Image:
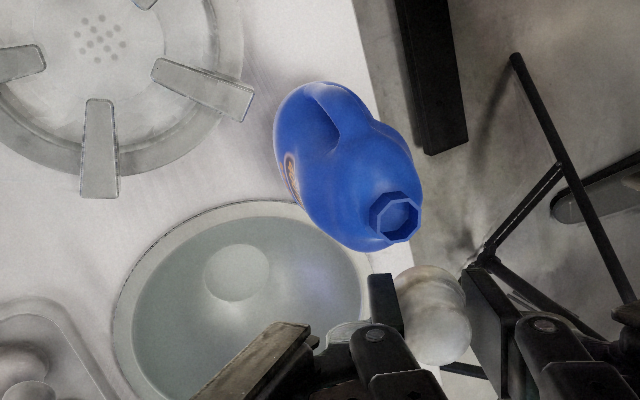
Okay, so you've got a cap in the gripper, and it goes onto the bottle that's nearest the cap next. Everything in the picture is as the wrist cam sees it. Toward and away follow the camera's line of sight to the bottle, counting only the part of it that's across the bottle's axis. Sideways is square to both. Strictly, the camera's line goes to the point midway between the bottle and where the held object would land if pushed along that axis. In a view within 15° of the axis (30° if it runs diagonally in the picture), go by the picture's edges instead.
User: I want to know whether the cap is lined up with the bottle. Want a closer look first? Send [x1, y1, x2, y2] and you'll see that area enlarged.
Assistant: [260, 130, 510, 380]
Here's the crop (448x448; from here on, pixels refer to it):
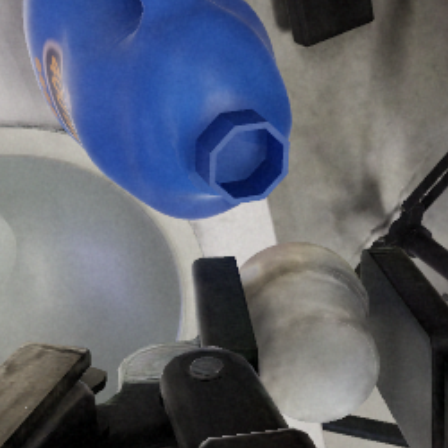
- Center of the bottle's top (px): (250, 164)
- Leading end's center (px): (293, 304)
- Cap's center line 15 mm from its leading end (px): (308, 344)
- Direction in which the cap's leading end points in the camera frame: [0.02, -0.25, 0.97]
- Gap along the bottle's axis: 40 mm
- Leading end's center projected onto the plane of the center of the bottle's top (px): (207, 207)
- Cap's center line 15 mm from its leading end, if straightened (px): (335, 352)
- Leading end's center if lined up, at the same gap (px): (345, 253)

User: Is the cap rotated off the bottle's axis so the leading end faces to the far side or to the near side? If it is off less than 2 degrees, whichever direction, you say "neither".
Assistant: Far side

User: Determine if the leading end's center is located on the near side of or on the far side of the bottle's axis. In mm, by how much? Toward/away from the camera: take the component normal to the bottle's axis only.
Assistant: 0 mm
